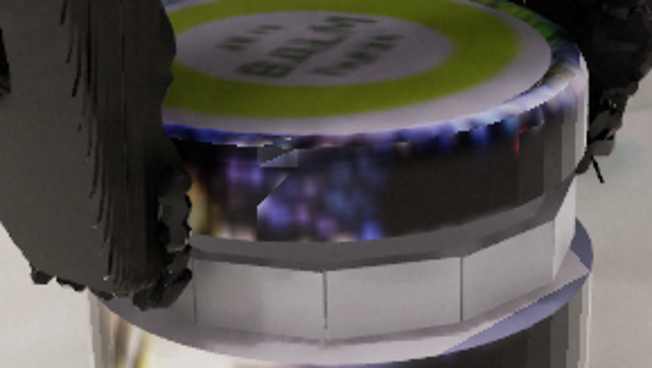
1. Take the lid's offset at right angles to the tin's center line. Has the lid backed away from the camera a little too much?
Yes
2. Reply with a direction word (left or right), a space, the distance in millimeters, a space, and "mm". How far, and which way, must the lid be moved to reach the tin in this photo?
right 1.4 mm
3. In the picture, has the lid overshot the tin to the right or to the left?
It has overshot to the left.
